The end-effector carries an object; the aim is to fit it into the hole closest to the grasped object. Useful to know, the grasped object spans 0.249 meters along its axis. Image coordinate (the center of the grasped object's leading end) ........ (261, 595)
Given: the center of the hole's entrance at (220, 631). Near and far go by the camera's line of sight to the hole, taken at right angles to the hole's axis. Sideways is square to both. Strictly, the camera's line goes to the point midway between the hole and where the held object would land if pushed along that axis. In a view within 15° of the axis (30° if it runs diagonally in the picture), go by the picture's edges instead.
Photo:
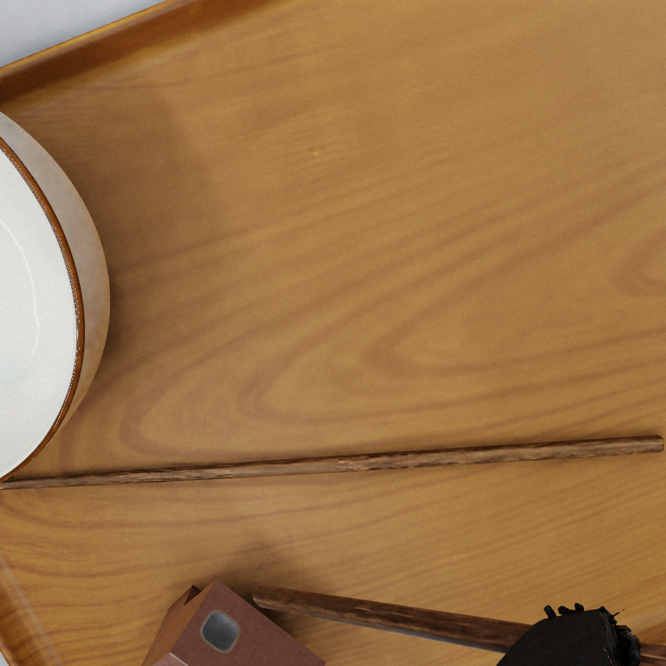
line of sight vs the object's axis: 28.5°
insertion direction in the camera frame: [-0.59, 0.48, 0.65]
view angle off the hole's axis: 33.1°
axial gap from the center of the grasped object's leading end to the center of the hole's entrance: 31.4 mm
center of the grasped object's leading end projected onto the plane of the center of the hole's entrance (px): (214, 630)
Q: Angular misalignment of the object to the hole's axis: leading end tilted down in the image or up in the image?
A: up
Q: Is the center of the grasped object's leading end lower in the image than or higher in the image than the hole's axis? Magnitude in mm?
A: higher, 1.4 mm
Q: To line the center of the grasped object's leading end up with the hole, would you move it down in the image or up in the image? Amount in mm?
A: down, 1.4 mm
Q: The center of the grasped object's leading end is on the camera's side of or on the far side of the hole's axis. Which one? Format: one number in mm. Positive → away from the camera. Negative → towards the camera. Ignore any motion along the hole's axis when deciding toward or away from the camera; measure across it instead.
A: -1.6
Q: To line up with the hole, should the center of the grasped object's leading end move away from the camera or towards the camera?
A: away
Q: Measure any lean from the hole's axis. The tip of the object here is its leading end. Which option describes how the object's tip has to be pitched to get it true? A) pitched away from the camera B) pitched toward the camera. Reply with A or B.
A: B
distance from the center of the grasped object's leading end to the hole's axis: 2.2 mm
